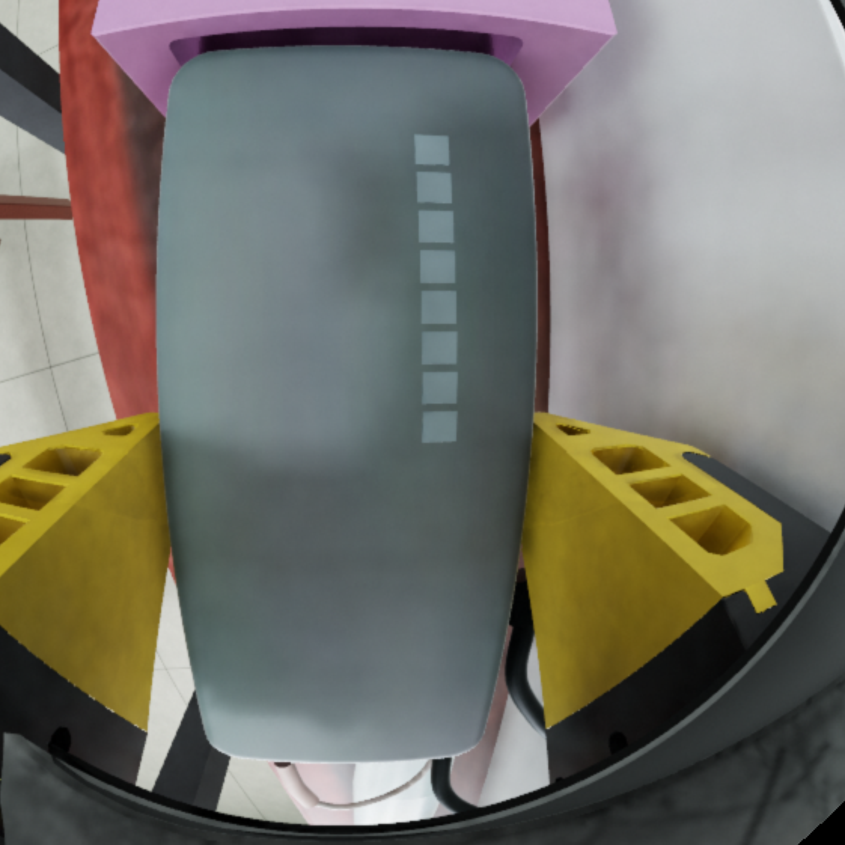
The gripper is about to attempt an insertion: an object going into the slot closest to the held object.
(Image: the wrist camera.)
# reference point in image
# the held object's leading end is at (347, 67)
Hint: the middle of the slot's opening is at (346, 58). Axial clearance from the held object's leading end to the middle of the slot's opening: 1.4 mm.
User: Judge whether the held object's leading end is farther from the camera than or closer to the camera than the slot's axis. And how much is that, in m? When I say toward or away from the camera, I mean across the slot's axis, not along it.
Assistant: 0.002 m farther
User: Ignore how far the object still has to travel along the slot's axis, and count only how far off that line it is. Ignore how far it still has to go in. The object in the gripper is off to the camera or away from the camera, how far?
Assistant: Away from the camera, 2 mm.
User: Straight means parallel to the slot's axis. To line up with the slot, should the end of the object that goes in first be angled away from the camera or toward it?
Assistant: away
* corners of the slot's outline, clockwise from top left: (164, 40), (528, 37), (494, 90), (198, 92)
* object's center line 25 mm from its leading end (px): (347, 178)
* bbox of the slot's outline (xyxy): [164, 37, 528, 92]
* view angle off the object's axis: 61.5°
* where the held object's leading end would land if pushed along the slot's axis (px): (347, 62)
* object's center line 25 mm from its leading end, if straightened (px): (348, 177)
